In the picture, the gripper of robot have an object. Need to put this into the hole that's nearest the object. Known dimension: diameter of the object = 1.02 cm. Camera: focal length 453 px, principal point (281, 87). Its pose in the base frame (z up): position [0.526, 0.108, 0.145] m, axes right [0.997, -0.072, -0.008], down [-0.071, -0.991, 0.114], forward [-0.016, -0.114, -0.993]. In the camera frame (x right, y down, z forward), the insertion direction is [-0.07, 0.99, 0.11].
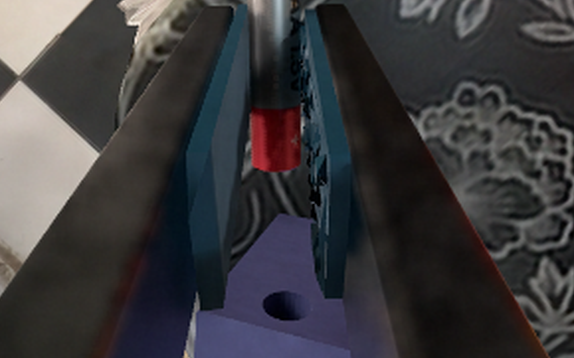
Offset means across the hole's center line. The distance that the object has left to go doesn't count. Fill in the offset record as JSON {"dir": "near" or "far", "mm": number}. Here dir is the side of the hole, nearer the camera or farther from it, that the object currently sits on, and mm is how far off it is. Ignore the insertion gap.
{"dir": "near", "mm": 2}
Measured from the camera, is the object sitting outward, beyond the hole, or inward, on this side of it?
Inward
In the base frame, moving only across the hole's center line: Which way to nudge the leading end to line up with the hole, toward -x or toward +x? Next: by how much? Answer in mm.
+x, 4 mm
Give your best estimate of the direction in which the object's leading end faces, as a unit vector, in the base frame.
[-0.06, -1.00, -0.08]
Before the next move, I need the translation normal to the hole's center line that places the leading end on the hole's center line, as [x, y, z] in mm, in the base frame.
[4.3, -0.6, -2.0]
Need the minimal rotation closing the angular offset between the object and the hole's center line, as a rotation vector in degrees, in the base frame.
[-4, 1, -5]
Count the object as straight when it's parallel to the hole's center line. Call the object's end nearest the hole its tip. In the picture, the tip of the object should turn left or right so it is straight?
left
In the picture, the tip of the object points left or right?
right
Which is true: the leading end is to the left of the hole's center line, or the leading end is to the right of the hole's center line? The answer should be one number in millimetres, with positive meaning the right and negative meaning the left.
-4
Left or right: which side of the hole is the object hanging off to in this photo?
left
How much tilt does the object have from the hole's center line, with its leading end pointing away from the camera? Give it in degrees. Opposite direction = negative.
5
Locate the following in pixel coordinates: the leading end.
(276, 168)
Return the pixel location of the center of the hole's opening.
(287, 305)
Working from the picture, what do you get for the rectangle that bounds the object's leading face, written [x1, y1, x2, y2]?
[251, 160, 301, 178]
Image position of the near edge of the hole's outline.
(286, 321)
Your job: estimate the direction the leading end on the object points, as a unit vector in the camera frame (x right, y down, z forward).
[0.01, 0.98, 0.19]
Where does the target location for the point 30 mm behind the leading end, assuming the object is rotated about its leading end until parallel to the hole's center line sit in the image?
(286, 23)
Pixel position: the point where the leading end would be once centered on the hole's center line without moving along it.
(297, 167)
